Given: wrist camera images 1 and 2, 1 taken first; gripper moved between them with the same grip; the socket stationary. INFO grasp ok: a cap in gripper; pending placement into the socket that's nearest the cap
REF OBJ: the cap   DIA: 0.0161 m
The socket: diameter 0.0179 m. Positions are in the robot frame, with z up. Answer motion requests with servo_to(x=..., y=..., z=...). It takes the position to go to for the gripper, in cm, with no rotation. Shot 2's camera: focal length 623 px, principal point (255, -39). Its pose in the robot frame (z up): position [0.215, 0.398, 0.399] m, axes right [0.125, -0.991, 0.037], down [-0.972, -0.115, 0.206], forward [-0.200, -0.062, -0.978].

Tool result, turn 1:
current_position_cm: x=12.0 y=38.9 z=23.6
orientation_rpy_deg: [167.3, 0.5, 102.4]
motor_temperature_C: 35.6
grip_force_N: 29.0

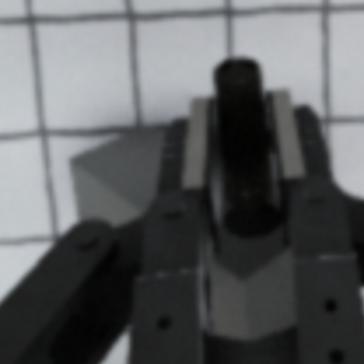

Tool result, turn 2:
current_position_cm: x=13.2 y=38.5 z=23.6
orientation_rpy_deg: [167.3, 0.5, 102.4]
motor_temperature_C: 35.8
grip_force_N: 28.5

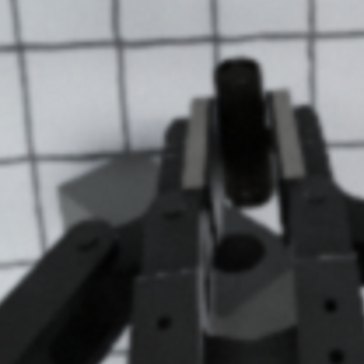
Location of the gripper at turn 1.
x=12.0 y=38.9 z=23.6
